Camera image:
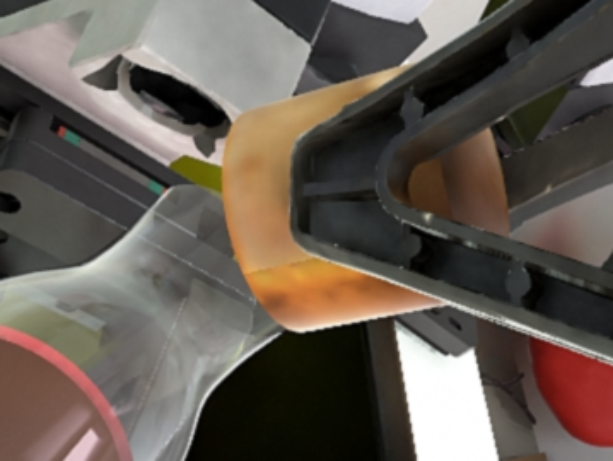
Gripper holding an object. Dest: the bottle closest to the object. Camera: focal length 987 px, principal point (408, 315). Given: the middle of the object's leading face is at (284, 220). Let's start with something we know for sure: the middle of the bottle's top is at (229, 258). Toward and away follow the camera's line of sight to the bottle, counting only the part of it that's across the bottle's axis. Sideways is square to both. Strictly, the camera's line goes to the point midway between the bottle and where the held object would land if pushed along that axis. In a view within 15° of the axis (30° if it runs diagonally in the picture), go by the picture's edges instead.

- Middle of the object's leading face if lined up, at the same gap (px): (274, 219)
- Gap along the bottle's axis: 9.9 mm
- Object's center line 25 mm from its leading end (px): (450, 181)

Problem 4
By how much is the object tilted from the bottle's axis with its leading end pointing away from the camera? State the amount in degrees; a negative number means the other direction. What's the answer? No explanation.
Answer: -1
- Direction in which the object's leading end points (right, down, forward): [-0.92, 0.17, 0.35]

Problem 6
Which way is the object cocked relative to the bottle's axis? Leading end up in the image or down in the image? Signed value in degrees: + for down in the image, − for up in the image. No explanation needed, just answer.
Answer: -24

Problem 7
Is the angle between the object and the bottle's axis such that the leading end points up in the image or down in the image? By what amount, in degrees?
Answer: Up, 24 degrees
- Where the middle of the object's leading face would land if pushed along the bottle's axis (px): (240, 258)
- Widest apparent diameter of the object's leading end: 228 px
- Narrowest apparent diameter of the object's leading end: 103 px

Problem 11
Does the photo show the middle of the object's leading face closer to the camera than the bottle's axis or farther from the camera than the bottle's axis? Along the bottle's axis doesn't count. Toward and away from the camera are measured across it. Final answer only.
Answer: Farther

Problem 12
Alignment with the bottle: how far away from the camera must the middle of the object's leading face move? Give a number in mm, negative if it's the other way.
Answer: -2.0
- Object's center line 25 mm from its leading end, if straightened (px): (411, 111)

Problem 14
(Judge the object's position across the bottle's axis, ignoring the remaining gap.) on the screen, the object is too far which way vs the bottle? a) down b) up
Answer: a

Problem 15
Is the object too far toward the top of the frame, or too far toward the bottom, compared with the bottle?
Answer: Too far toward the bottom
